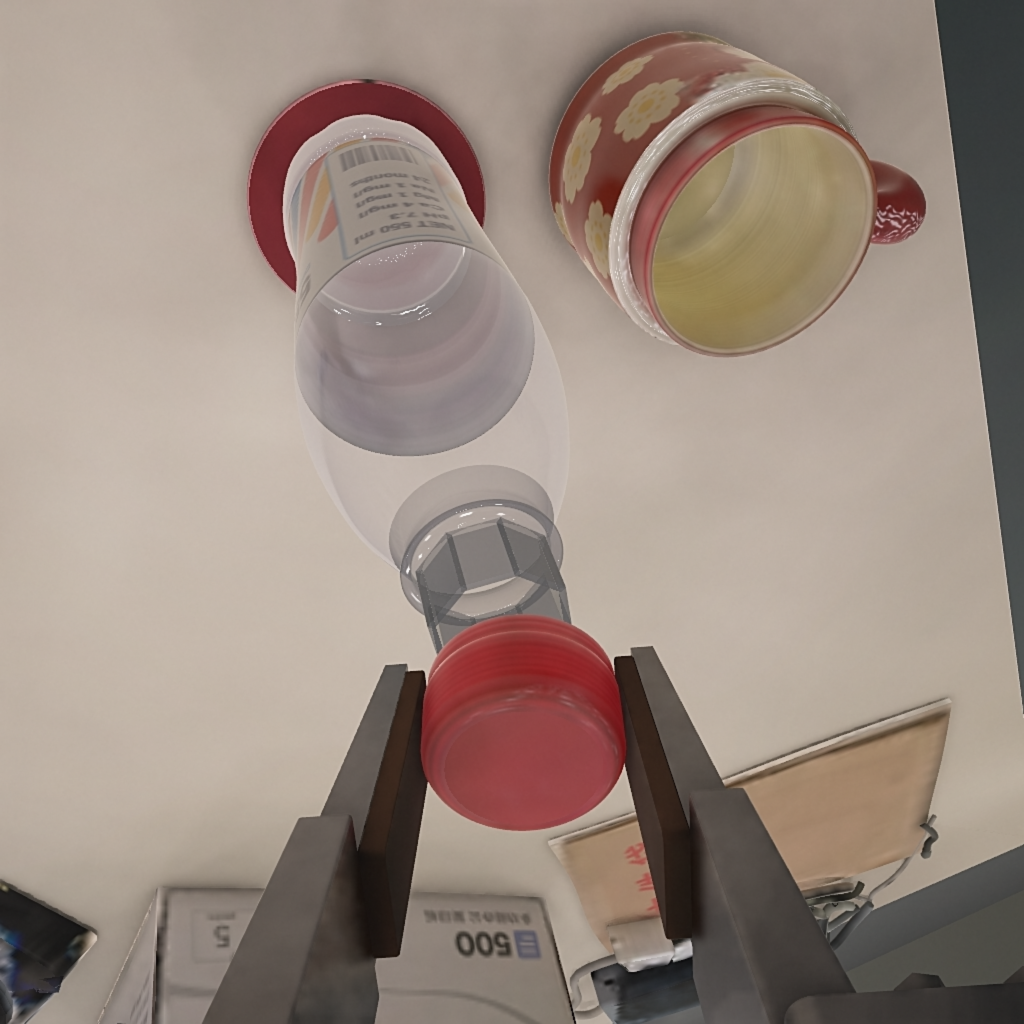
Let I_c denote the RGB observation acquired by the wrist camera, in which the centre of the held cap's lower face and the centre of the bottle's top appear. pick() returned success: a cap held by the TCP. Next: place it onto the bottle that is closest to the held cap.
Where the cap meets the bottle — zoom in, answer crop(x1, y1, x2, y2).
crop(390, 480, 710, 800)
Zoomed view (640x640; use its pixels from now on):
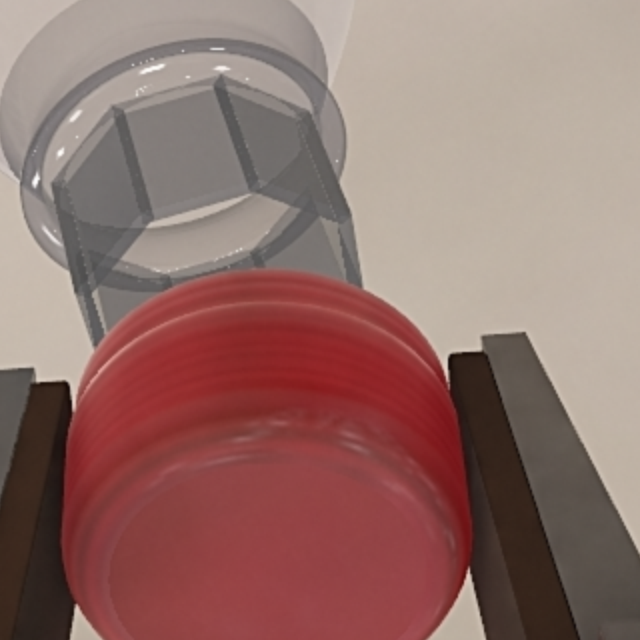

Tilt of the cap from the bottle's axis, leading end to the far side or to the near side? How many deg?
Far side, 13°

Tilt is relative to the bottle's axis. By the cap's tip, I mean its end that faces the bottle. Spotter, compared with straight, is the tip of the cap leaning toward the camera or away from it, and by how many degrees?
Away from the camera, 13°

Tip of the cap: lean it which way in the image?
Left

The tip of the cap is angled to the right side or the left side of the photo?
It is angled to the right side.

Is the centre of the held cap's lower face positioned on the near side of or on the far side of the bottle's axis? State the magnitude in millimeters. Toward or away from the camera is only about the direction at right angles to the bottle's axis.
Far side, 2.8 mm

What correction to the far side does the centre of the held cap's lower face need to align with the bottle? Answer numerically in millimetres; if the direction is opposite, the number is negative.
-2.8
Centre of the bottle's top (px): [224, 291]
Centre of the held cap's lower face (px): [262, 415]
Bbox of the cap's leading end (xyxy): [75, 265, 449, 550]
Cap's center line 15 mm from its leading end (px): [267, 548]
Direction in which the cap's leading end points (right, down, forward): [-0.01, -0.49, 0.87]
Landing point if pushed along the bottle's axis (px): [230, 311]
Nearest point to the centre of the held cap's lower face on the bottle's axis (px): [256, 396]
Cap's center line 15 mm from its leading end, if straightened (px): [309, 566]
